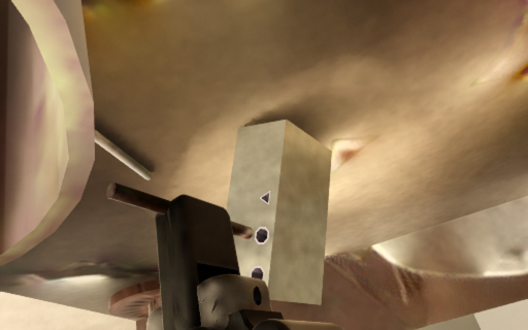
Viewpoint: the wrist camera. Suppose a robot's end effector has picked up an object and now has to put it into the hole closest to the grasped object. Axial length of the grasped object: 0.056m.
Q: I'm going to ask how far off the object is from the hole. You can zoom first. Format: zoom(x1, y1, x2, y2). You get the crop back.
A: zoom(220, 200, 330, 310)
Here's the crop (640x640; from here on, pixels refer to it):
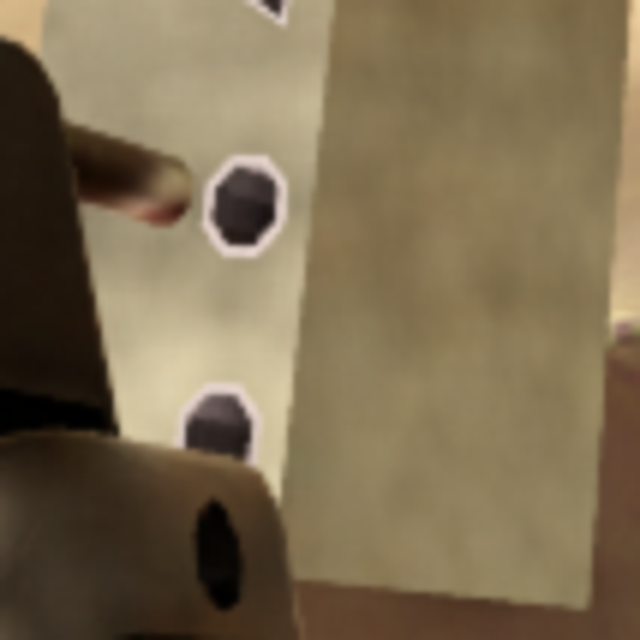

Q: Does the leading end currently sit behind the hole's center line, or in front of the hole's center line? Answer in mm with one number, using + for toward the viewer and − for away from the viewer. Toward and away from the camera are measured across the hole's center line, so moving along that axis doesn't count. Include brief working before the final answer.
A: Leading end at [167, 192], hole at [244, 205]
Gap along the axis ≈ 13.9 mm
Pushed straight in, it lands at [298, 230]
Its miss has a component of 58.2 px toward the viewer
Scale that way ≈ 11.96 px/mm
Offset = 58.2 / 11.96 = 4.9 mm
So: 4.9

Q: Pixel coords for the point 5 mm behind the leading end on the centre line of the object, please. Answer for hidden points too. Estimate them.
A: [113, 175]

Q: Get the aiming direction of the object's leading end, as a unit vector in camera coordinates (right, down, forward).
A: [0.61, 0.32, 0.72]

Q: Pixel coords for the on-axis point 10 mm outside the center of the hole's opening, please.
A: [152, 177]

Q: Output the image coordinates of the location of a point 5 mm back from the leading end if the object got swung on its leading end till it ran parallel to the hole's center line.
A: [115, 177]
